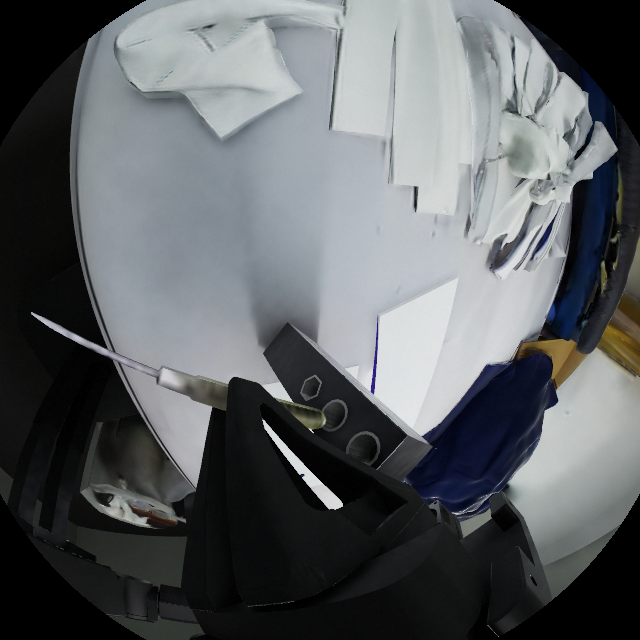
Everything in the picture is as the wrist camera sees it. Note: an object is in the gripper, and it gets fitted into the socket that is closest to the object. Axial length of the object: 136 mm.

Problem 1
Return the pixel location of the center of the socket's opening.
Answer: (333, 415)

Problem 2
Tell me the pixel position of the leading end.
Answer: (321, 420)

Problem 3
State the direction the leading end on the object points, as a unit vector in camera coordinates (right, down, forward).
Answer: [0.63, 0.41, 0.66]

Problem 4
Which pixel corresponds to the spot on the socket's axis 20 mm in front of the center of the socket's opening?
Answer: (308, 403)

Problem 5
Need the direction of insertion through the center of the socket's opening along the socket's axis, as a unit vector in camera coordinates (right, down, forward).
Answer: [0.63, 0.53, 0.57]

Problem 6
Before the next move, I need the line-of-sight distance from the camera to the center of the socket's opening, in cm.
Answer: 13.6 cm

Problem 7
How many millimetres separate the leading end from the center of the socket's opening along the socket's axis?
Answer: 1 mm

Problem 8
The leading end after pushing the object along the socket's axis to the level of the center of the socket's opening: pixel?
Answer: (322, 420)

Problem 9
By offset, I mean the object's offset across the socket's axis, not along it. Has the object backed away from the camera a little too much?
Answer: Yes

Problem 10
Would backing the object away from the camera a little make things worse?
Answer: Yes

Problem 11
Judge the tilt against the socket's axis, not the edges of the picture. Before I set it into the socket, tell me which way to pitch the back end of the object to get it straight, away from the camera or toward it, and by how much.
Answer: Away from the camera by 4°

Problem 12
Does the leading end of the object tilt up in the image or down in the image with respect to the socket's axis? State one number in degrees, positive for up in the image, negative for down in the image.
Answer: +7
